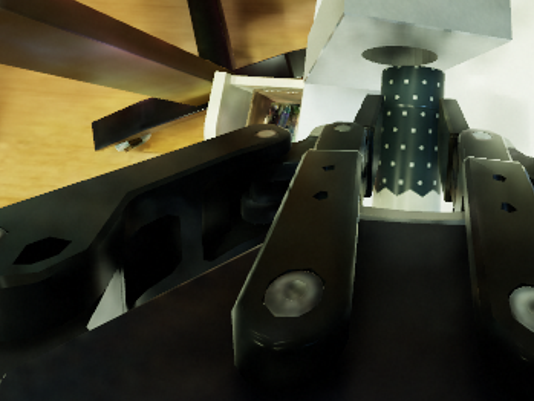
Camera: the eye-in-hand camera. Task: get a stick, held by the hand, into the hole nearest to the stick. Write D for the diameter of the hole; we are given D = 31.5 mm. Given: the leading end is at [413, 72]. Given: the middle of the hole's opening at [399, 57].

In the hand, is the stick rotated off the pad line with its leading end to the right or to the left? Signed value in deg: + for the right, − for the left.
-1

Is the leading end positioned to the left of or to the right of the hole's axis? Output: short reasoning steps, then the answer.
Leading end at [413, 72], hole at [399, 57]
Gap along the axis ≈ 6.0 mm
Pushed straight in, it lands at [413, 57]
Its miss has a component of 14.0 px to the right
Scale that way ≈ 2.41 px/mm
Offset = 14.0 / 2.41 = 5.8 mm
So: right

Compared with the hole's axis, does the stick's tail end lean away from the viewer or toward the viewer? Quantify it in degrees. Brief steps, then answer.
If it were straight, the stick would be seen about 77° from end-on
It's seen about 78° from end-on
Its tail end leans 78 - 77 = 1° away from the viewer, so its leading end points toward the viewer
So: away, 1°
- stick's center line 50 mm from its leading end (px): [408, 202]
